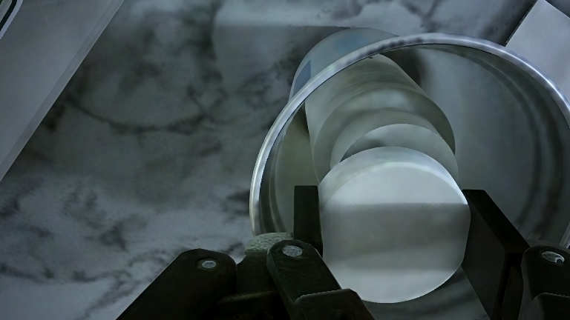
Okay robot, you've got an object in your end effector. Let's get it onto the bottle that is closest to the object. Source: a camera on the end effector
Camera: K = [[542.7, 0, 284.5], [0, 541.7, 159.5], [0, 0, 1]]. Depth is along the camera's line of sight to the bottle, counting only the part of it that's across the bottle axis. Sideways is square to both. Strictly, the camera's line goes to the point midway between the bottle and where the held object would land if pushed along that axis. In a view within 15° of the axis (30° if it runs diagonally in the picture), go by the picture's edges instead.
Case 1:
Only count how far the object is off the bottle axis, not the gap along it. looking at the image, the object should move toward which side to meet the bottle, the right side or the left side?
the right side
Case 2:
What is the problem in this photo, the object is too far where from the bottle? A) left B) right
A
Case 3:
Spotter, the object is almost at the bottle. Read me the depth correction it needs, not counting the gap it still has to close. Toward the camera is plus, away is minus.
+3 mm
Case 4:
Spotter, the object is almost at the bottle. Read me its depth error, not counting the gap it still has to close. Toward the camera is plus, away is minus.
-3 mm
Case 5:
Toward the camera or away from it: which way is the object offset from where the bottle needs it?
Away
